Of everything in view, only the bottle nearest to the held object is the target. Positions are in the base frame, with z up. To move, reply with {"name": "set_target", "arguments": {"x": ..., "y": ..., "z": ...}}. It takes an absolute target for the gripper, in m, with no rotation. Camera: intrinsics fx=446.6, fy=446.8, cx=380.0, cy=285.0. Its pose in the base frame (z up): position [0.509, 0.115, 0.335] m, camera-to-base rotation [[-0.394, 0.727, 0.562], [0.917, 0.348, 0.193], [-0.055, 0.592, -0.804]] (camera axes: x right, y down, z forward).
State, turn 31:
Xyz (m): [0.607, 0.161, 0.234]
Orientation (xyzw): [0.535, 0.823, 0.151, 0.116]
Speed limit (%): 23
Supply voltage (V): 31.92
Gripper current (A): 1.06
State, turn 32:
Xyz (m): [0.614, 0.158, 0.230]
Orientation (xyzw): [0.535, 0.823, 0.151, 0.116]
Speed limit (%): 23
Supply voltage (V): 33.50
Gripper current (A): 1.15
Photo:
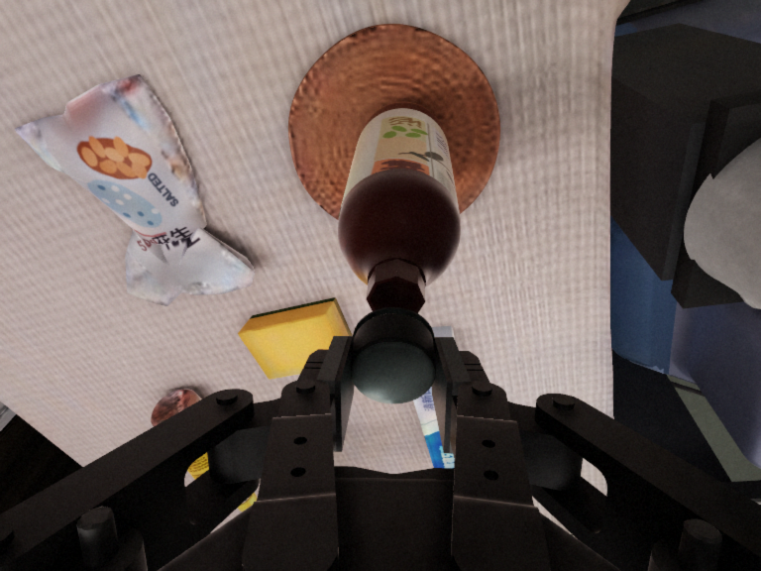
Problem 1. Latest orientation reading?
[0.535, 0.823, 0.151, 0.116]
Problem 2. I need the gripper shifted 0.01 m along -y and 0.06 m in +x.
{"name": "set_target", "arguments": {"x": 0.674, "y": 0.148, "z": 0.230}}
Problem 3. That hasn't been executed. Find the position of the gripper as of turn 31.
[0.607, 0.161, 0.234]
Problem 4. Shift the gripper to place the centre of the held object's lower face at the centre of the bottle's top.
{"name": "set_target", "arguments": {"x": 0.614, "y": 0.158, "z": 0.206}}
